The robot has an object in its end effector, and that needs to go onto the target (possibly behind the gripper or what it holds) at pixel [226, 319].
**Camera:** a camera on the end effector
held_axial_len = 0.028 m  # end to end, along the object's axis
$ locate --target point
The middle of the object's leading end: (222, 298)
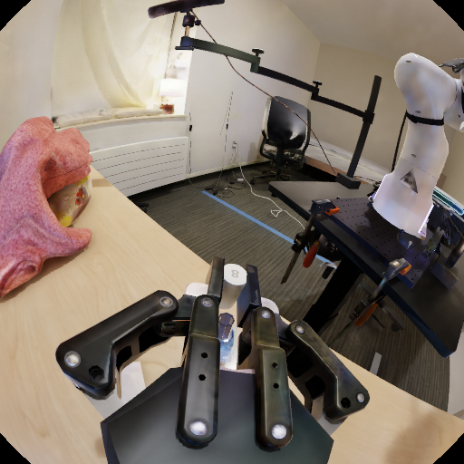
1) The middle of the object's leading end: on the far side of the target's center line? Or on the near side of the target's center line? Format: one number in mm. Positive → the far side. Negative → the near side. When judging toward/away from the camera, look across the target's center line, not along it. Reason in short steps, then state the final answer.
Leading end at (222, 298), target at (226, 319)
Gap along the axis ≈ 24.8 mm
Pushed straight on, it lands at (218, 317)
Its miss has a component of 0.6 px to the far side
Scale that way ≈ 1.07 px/mm
Offset = 0.6 / 1.07 = 0.6 mm
=> +0.6
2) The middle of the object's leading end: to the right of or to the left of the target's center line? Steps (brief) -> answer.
Leading end at (222, 298), target at (226, 319)
Gap along the axis ≈ 24.8 mm
Pushed straight on, it lands at (218, 317)
Its miss has a component of 7.4 px left
Scale that way ≈ 1.29 px/mm
Offset = 7.4 / 1.29 = 5.7 mm
=> Left
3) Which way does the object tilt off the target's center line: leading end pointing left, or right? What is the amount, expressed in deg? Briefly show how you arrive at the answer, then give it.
Leading end at (222, 298)
20 mm back along its center line: (231, 281)
If it were straight, that would be at (227, 279)
The difference has a component of 4.8 px right
At about 1.61 px/mm, that's 4.8 / 1.61 = 3.0 mm
Its top leans asin(3.0 / 20) = 9° that way, so its leading end points left
=> 9 deg left
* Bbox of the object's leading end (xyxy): [210, 288, 235, 309]
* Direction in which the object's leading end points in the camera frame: [-0.30, 0.76, 0.58]
